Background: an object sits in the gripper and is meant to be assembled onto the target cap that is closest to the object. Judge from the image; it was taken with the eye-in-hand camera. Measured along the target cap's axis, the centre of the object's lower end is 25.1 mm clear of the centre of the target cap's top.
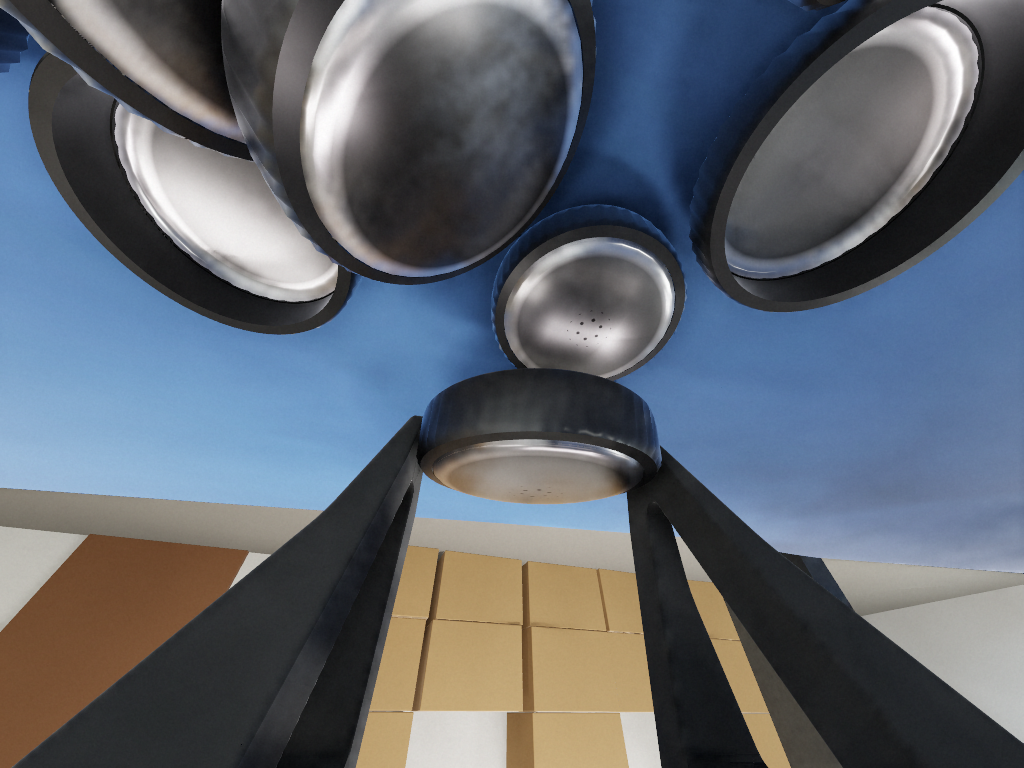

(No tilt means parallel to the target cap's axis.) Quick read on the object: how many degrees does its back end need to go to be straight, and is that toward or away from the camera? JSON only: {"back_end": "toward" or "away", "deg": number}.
{"back_end": "toward", "deg": 13.0}

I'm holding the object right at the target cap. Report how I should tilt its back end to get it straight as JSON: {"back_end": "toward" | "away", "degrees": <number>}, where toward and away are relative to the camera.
{"back_end": "toward", "degrees": 13.0}

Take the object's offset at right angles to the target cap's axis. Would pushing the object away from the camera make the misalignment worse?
Yes

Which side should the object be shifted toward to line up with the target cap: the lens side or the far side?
the lens side

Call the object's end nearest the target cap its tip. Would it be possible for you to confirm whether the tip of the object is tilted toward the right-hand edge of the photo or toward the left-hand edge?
It is tilted toward the right-hand edge.

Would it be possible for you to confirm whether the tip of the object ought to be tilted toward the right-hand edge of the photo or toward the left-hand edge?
It ought to be tilted toward the left-hand edge.

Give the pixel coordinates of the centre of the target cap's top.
[589, 329]

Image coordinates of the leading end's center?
[535, 429]

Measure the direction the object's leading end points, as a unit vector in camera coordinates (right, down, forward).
[0.04, -0.85, 0.53]

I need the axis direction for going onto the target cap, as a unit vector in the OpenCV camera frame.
[0.00, -0.70, 0.72]

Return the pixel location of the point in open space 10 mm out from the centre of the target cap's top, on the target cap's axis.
[595, 351]

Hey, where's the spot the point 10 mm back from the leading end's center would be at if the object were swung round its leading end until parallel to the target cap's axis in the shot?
[537, 462]

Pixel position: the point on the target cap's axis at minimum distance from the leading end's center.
[607, 391]

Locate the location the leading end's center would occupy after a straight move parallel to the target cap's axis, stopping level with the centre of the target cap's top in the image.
[531, 366]
